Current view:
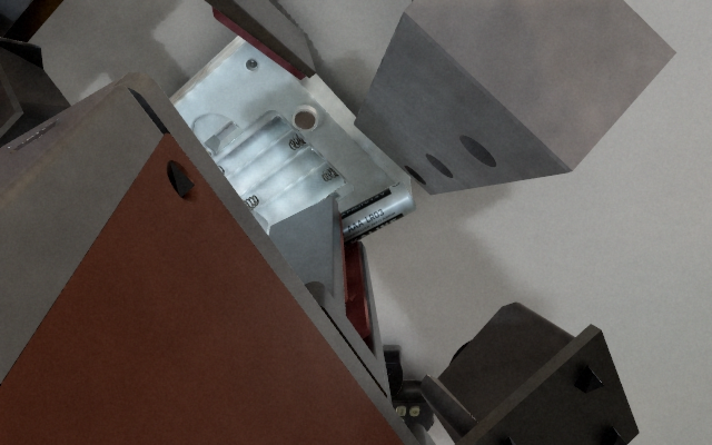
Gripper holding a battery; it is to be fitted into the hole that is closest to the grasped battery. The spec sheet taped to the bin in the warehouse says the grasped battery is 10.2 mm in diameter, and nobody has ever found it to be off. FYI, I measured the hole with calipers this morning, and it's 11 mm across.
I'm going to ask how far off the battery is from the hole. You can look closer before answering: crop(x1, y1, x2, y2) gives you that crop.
crop(340, 140, 500, 300)
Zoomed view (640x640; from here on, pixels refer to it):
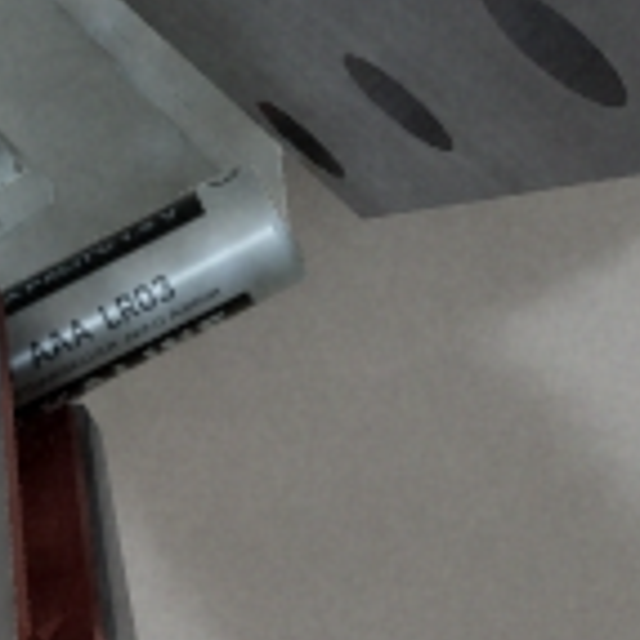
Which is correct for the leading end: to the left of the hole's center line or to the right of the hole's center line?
left
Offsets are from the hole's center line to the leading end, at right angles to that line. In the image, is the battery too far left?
Yes
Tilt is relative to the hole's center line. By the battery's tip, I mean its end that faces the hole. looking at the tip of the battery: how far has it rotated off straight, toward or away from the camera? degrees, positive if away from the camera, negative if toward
-9°
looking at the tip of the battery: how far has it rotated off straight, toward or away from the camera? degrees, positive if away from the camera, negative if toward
-9°
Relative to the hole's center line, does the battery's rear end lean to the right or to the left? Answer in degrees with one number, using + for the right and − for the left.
-21
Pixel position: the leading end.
(283, 216)
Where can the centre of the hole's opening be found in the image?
(397, 103)
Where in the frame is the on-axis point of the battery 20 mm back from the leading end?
(52, 336)
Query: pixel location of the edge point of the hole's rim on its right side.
(452, 150)
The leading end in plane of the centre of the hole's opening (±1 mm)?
no
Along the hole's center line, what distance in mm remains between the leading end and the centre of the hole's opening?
12 mm
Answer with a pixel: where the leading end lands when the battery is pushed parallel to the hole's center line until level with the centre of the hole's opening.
(391, 97)
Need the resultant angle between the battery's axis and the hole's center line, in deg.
23 degrees
